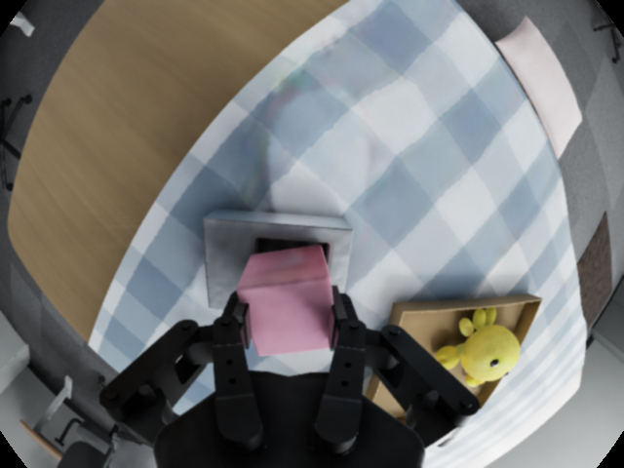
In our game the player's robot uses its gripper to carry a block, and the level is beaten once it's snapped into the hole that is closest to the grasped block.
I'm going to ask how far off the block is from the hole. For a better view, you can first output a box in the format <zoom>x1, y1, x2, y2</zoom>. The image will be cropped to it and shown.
<zoom>210, 220, 350, 360</zoom>
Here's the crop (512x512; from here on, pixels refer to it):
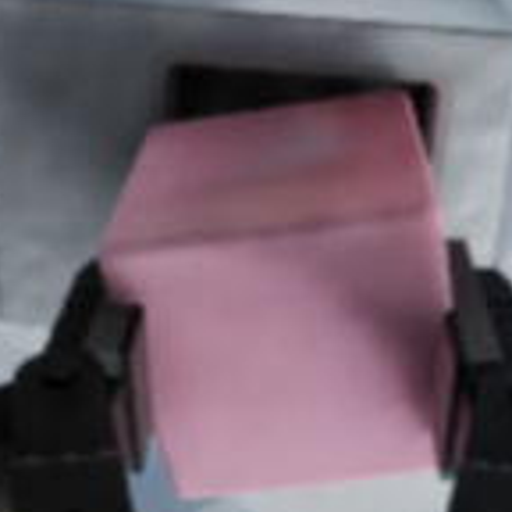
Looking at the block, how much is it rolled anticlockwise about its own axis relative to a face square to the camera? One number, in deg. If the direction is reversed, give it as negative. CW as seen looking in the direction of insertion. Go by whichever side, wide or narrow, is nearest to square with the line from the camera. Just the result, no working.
+12
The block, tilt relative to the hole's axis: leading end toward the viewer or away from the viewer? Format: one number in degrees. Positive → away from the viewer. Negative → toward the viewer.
0
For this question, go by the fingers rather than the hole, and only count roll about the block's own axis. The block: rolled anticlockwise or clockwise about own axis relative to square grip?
anticlockwise
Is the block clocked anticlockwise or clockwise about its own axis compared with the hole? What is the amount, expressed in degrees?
13° anticlockwise
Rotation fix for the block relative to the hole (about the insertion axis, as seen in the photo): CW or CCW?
CW
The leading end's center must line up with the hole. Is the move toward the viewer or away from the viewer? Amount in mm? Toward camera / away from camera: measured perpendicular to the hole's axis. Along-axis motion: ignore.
5 mm toward
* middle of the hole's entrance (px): (294,198)
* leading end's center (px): (297,222)
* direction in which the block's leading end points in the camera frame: [-0.06, -0.28, 0.96]
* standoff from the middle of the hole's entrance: 1 mm
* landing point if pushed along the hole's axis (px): (297,220)
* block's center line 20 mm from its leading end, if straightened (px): (293,274)
